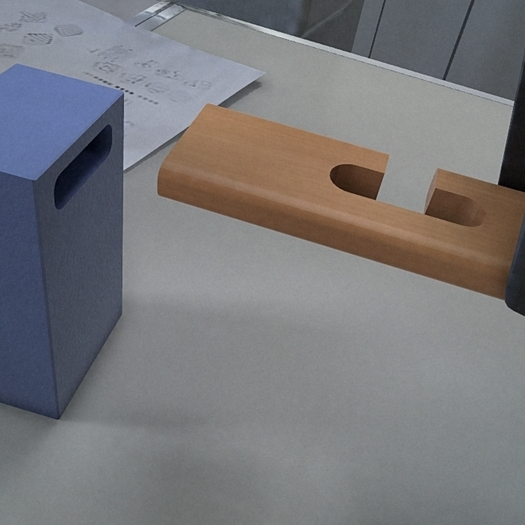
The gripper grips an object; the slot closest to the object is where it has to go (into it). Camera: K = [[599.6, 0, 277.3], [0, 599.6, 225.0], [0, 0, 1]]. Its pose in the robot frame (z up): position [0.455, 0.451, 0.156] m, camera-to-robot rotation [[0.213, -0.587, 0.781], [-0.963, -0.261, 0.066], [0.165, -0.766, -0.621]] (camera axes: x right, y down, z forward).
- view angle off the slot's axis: 68 degrees
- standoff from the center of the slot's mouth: 24.5 mm
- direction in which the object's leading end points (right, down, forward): [-0.95, -0.29, 0.11]
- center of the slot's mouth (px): [85, 164]
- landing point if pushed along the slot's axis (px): [74, 117]

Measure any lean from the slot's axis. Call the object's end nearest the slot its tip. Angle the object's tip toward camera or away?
toward

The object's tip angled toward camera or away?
away
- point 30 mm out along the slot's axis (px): [209, 198]

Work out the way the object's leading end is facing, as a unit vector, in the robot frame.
[0.06, 1.00, -0.01]
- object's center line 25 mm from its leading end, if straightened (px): [301, 177]

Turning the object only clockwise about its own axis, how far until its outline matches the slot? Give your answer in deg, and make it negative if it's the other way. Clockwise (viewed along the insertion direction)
5

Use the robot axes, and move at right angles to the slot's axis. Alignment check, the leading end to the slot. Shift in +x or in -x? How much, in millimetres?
+x, 3.9 mm

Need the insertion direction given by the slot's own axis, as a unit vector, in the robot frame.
[0.00, 1.00, 0.00]

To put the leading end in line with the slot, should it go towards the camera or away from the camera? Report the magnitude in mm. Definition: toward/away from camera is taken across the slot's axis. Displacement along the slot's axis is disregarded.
away, 11.6 mm
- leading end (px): [185, 147]

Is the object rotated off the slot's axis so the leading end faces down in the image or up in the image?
up

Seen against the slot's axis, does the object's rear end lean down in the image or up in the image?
down
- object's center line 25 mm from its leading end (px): [300, 180]
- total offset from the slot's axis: 14.9 mm
